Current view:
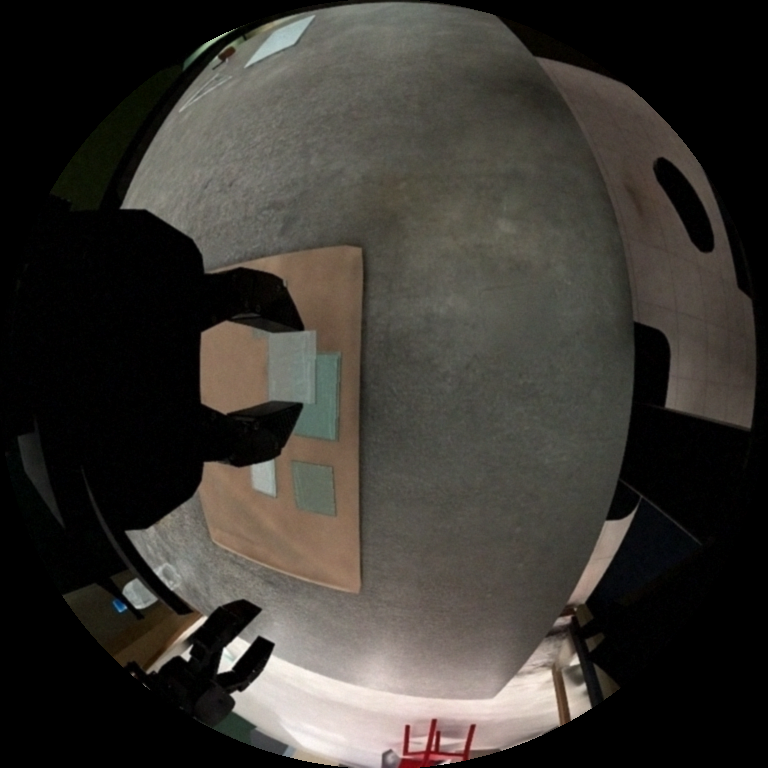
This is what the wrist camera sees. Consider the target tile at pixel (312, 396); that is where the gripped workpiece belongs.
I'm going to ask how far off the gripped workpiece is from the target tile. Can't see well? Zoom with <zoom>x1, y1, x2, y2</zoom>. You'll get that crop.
<zoom>180, 260, 400, 480</zoom>
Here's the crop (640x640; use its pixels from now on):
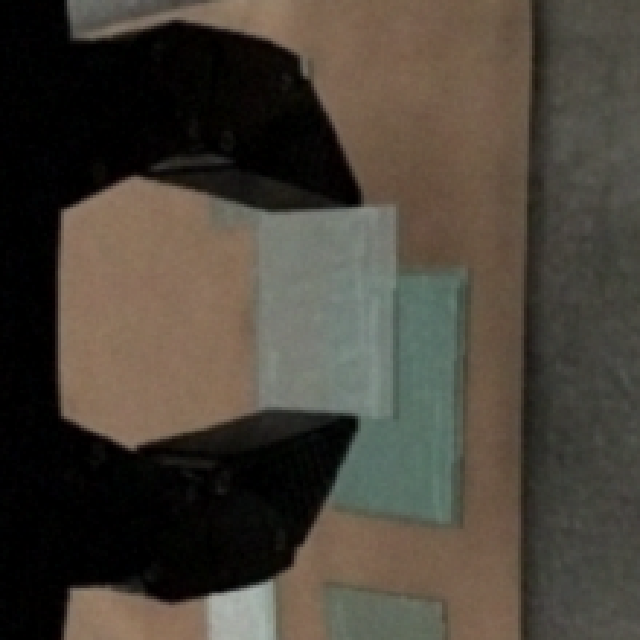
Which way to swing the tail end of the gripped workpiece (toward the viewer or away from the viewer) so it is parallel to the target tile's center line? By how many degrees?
away, 3 degrees
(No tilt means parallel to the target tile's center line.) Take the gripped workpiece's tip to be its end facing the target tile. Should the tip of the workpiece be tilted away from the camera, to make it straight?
No
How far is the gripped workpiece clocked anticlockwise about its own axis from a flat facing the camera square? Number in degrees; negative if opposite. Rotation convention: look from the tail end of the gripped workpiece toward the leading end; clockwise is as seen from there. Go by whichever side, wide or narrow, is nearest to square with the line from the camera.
-1
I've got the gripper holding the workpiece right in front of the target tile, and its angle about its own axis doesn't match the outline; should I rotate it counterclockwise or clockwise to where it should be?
Rotate it 2° clockwise.
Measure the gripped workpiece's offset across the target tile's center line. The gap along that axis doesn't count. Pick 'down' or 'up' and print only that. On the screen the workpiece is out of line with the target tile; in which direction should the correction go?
down
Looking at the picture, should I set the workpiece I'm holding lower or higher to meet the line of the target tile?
lower
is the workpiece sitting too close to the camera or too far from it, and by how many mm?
too far from the camera, 1.9 mm
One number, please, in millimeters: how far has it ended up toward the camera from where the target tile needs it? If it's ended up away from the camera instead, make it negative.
-1.9 mm
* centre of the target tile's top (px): [385, 397]
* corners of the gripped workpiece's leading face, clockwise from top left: [260, 213], [401, 206], [399, 417], [259, 407]
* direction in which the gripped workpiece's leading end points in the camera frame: [0.18, -0.07, 0.98]
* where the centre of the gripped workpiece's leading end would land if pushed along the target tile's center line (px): [370, 310]
